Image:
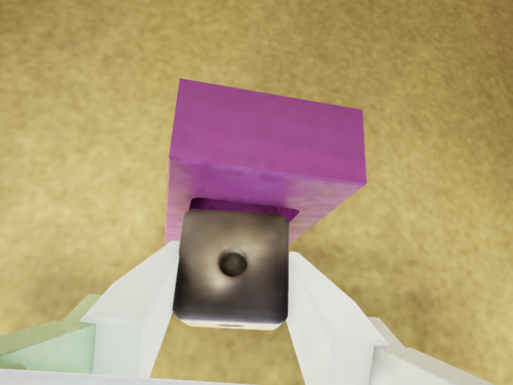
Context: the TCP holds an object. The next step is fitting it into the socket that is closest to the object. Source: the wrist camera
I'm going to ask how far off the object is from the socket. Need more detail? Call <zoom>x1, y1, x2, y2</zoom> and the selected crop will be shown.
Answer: <zoom>160, 130, 380, 350</zoom>
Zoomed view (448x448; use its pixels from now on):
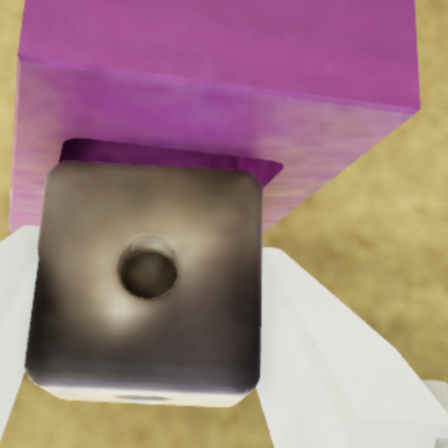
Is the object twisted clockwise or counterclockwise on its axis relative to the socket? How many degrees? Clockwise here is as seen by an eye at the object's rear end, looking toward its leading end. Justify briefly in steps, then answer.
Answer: Across its leading end, its midline runs from (61,187) to (251,197)
Matched to the socket, that would run from (60,181) to (248,202)
So it's rolled about 11° counterclockwise
Final answer: Counterclockwise, 11°
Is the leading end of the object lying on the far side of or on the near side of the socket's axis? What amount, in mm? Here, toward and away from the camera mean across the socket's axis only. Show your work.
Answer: Leading end at (156,192), socket at (159,182)
Gap along the axis ≈ 2.5 mm
Pushed straight in, it lands at (157,178)
Its miss has a component of 3.1 px to the near side
Scale that way ≈ 1.68 px/mm
Offset = 3.1 / 1.68 = 1.8 mm
Final answer: Near side, 1.8 mm
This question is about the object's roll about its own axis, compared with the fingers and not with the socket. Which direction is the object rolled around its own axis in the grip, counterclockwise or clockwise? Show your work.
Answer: Across its leading end, its midline runs from (61,187) to (251,197)
Square in the fingers, that would run from (60,185) to (250,198)
So it's rolled about 4° counterclockwise
Final answer: Counterclockwise
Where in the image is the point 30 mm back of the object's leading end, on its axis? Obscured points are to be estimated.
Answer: (145,366)
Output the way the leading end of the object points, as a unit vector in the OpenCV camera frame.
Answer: [0.04, -0.93, 0.37]
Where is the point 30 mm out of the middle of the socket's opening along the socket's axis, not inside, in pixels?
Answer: (148,353)
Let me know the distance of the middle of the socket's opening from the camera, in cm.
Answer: 15.1 cm
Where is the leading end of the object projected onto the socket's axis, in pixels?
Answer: (158,195)
